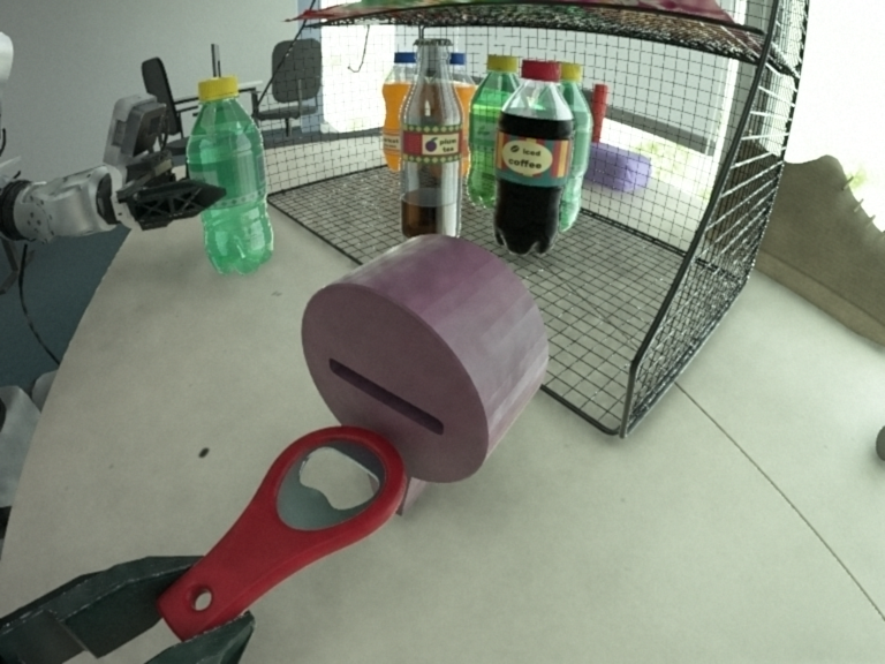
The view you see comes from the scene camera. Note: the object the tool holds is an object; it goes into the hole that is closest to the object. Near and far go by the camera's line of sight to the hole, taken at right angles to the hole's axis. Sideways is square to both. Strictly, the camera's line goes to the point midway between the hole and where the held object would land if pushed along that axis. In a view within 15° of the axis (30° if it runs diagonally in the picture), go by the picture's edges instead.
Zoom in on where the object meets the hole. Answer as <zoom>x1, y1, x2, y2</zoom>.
<zoom>80, 264, 480, 664</zoom>
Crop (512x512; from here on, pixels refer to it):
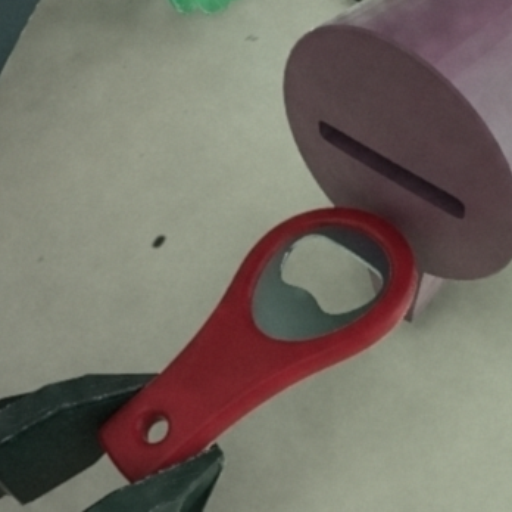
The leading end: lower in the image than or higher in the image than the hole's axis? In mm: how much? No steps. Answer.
lower, 10.3 mm
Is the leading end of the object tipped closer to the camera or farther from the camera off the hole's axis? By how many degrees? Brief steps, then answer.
Leading end at (384, 221)
50 mm back along its center line: (255, 343)
If it were straight, that would be at (256, 343)
The difference has a component of 1.1 px farther from the camera
At about 0.7 px/mm, that's 1.1 / 0.7 = 1.6 mm
Its tail end leans asin(1.6 / 50) = 2° that way, so its leading end points closer to the camera
So: closer, 2 degrees
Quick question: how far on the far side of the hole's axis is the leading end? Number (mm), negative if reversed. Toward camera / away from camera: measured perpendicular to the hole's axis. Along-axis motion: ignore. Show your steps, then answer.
Leading end at (384, 221), hole at (385, 167)
Gap along the axis ≈ 0.8 mm
Pushed straight in, it lands at (386, 220)
Its miss has a component of 35.2 px farther from the camera
Scale that way ≈ 1.85 px/mm
Offset = 35.2 / 1.85 = 19.0 mm
So: 19.0
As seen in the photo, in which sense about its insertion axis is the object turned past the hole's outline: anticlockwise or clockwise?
anticlockwise
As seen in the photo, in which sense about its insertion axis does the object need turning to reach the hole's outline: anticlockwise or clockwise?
clockwise
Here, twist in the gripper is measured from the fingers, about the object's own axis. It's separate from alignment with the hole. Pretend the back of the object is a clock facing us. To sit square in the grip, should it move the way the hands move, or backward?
It should move the way the hands move, 6°.
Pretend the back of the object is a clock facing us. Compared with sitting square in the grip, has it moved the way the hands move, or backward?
It has moved backward, 6°.
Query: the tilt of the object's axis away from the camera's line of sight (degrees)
64 degrees
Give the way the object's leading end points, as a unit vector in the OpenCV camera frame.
[0.57, -0.49, 0.66]
